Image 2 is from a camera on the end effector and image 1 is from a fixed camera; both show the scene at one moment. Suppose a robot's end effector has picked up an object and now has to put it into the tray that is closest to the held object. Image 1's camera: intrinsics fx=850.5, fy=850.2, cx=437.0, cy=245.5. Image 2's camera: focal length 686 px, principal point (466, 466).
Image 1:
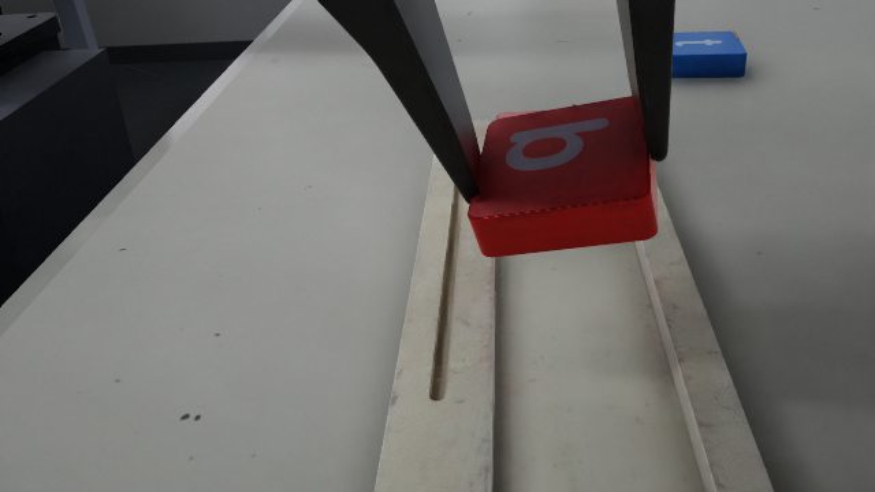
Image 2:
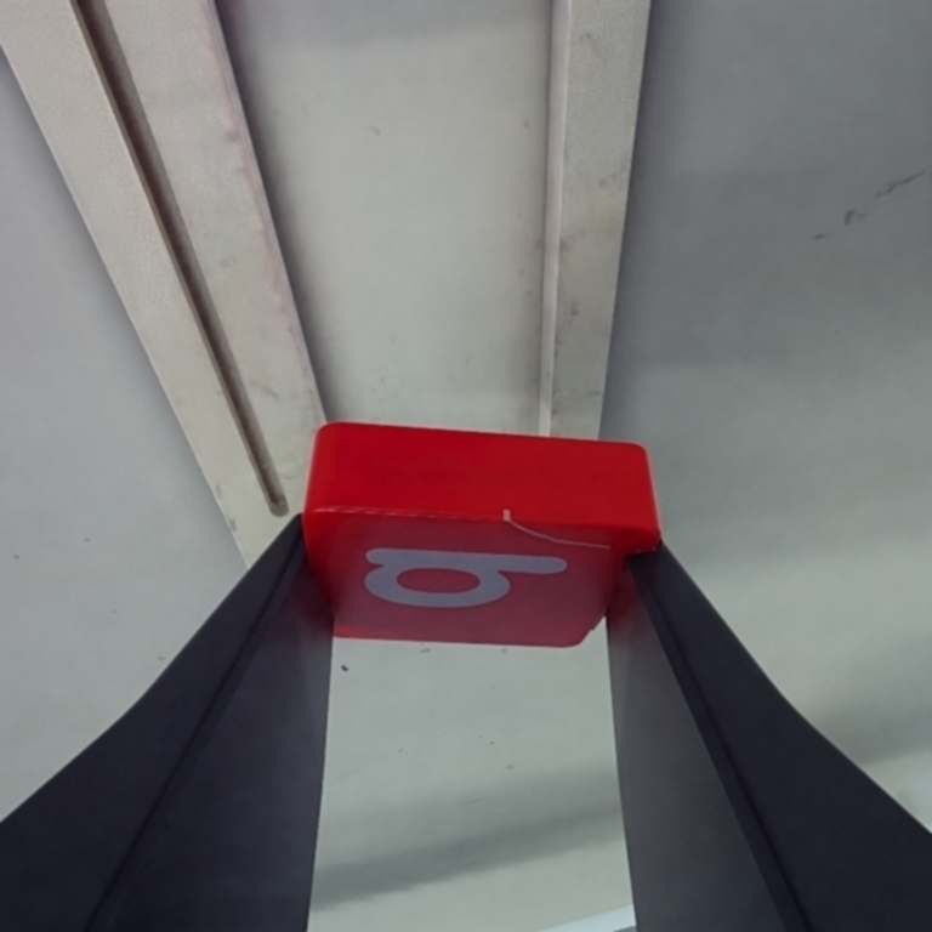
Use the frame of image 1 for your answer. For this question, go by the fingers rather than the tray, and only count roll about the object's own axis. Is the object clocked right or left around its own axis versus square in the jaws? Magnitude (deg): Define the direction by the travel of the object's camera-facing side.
9° left

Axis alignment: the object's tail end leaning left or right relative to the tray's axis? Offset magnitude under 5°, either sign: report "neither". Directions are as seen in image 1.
Left

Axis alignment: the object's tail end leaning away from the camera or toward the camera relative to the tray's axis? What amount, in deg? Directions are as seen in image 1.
12° toward

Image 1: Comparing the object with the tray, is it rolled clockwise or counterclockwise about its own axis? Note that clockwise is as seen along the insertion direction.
Clockwise

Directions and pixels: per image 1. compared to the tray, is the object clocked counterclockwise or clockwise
clockwise

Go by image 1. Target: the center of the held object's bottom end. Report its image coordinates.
(571, 193)

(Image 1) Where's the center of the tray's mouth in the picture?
(578, 320)

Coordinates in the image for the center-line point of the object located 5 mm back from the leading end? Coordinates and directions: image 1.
(565, 172)

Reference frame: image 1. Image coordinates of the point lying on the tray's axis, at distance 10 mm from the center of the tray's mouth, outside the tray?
(579, 277)

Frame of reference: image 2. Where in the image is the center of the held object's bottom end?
(467, 515)

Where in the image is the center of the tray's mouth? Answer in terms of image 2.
(435, 360)

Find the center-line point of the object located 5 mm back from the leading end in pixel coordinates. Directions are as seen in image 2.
(467, 556)

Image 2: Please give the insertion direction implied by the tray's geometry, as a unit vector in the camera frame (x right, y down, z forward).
[-0.22, -0.69, 0.69]

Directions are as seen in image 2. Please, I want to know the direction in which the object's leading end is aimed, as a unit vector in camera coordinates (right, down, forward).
[0.00, -0.84, 0.55]

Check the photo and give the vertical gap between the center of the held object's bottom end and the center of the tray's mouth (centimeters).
2.84

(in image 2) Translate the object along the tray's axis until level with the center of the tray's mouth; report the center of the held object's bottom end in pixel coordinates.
(422, 362)

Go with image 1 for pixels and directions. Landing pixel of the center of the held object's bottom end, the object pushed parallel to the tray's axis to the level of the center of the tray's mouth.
(569, 320)

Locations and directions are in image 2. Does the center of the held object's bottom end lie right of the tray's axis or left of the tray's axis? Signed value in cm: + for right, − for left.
-0.17
